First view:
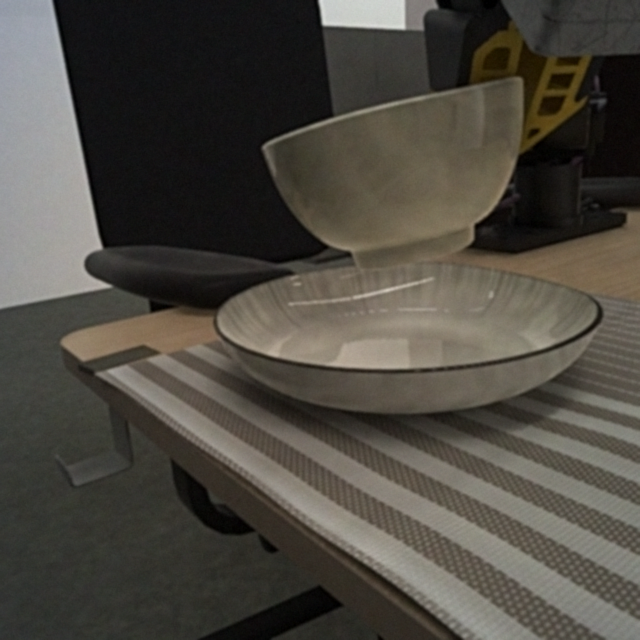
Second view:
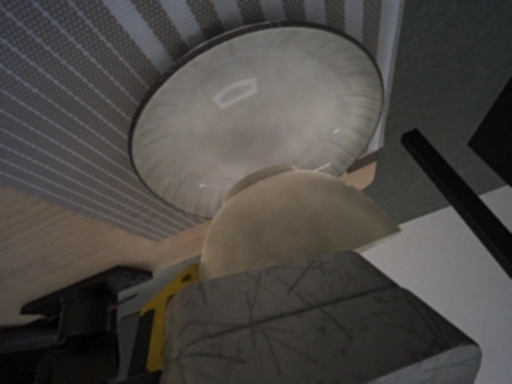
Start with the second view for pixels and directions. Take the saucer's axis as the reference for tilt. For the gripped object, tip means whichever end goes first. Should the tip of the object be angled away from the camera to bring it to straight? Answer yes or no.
yes

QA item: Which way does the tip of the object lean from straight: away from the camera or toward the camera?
The tip leans 9° toward the camera.

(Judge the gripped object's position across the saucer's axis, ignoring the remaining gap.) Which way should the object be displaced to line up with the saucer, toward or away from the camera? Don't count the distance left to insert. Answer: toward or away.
toward

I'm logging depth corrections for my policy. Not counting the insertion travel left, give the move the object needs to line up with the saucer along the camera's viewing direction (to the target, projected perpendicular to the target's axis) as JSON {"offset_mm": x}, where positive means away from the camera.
{"offset_mm": -1.2}

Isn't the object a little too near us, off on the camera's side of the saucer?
No

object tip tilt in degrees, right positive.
-7

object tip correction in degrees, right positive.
7

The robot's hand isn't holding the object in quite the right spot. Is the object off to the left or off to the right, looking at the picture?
It's off to the left.

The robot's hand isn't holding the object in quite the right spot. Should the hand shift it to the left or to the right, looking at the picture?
It should shift it to the right.

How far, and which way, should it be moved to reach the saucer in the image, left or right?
9.5 mm right
